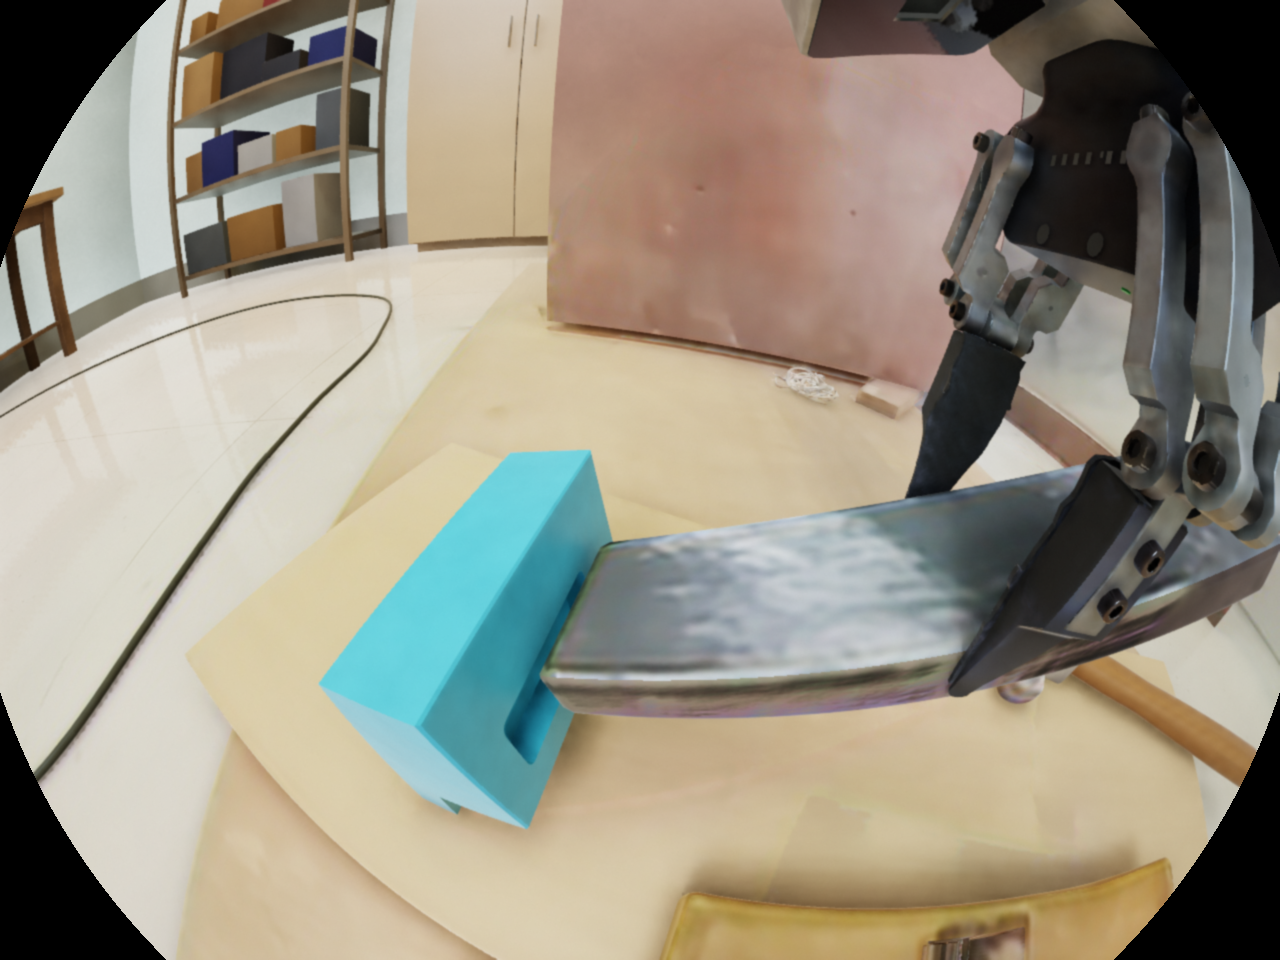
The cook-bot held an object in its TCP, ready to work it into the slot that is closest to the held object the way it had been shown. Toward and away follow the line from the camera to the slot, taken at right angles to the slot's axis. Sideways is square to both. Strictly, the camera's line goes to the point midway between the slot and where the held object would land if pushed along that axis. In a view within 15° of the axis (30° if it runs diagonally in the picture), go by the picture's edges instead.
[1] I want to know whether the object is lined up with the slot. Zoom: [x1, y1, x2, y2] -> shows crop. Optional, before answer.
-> [350, 220, 1090, 960]
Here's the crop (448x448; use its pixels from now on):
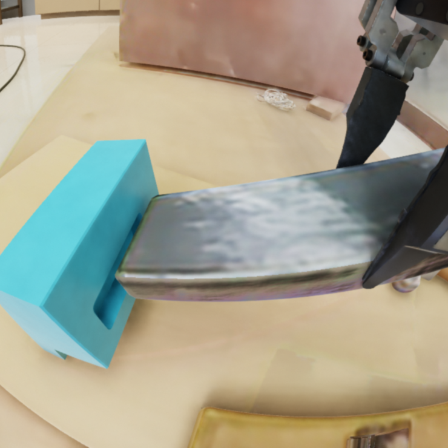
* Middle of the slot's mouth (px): (125, 268)
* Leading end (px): (140, 242)
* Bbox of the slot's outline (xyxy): [91, 210, 149, 331]
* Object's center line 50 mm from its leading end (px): (235, 237)
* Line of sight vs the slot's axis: 65 degrees
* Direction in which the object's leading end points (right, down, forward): [-0.91, 0.16, 0.38]
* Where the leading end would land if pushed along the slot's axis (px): (133, 242)
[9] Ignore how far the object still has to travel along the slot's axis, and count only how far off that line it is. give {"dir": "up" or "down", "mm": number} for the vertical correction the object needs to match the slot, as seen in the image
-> {"dir": "down", "mm": 14.2}
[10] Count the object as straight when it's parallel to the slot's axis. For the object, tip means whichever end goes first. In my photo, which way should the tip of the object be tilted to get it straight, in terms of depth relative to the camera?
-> Toward the camera
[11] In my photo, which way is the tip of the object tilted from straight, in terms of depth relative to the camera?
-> Away from the camera
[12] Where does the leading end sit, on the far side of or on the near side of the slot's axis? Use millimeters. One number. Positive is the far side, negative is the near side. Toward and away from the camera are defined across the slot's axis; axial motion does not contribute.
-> 5.5
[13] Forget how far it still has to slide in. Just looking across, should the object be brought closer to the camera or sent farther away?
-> closer
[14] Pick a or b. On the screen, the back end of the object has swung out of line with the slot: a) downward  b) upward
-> b
